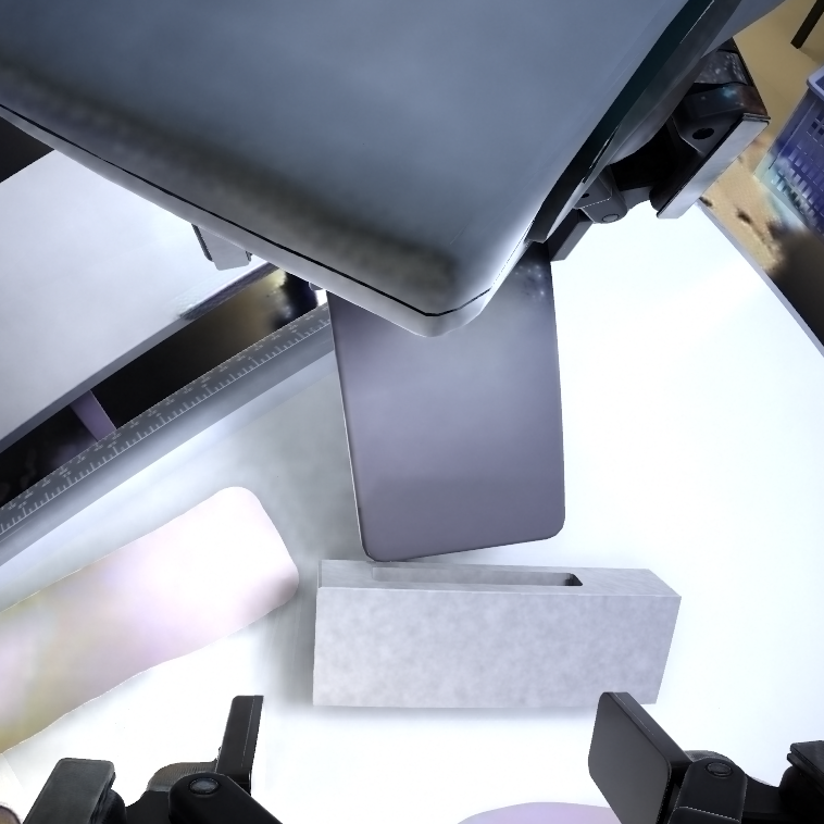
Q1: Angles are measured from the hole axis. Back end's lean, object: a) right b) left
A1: b
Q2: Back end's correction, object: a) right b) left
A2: a
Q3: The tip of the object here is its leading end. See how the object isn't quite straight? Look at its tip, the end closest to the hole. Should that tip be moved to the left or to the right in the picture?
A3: Left
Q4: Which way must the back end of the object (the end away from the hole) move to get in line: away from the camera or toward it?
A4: Away from the camera
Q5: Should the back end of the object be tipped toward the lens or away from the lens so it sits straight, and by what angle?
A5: Away from the lens, 7°
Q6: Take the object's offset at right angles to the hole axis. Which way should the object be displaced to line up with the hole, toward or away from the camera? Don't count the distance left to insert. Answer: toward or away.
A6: toward
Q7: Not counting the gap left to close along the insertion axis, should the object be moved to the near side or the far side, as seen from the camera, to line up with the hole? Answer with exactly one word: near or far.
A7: near
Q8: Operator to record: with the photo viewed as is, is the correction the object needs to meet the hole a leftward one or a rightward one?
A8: Rightward
